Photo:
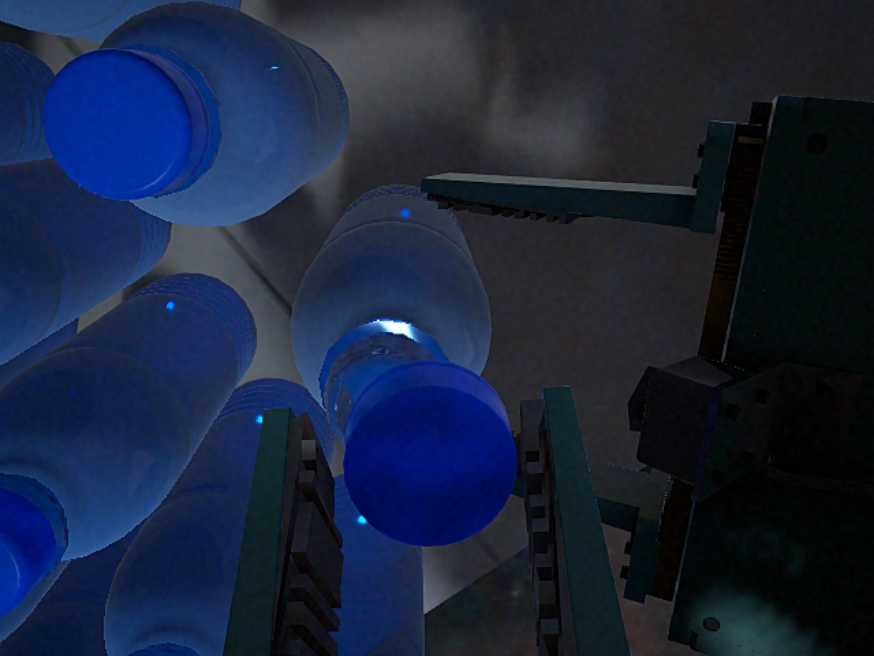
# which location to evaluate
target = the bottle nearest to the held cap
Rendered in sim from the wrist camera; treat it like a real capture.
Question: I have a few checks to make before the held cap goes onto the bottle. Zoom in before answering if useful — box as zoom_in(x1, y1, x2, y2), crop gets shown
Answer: zoom_in(220, 200, 600, 580)
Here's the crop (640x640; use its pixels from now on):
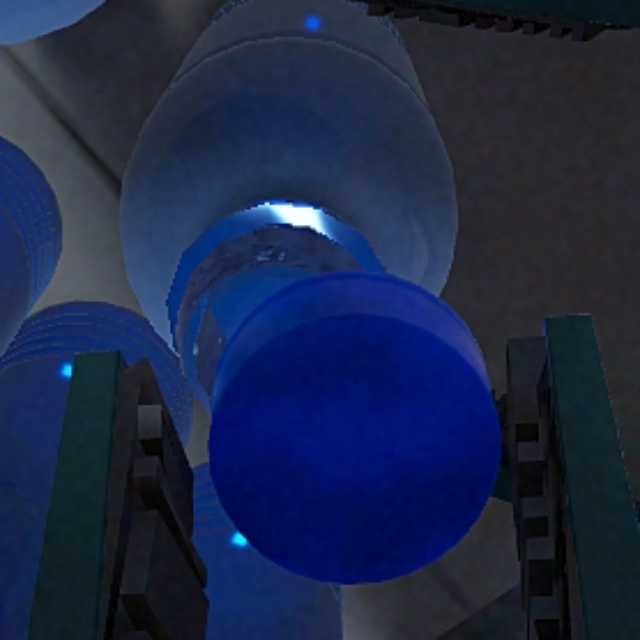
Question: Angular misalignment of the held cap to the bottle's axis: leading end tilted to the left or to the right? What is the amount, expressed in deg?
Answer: left, 1°
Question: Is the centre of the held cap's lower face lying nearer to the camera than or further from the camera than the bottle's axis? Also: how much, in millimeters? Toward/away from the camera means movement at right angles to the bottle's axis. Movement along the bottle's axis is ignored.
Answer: nearer, 6 mm
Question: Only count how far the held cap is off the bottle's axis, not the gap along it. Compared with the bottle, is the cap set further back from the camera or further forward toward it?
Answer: Further forward
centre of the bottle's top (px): (277, 354)
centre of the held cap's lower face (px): (351, 401)
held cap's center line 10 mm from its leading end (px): (354, 443)
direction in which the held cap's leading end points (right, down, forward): [-0.04, -0.28, 0.96]
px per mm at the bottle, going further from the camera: 7.4
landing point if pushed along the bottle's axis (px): (347, 308)
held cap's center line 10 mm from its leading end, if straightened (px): (352, 443)
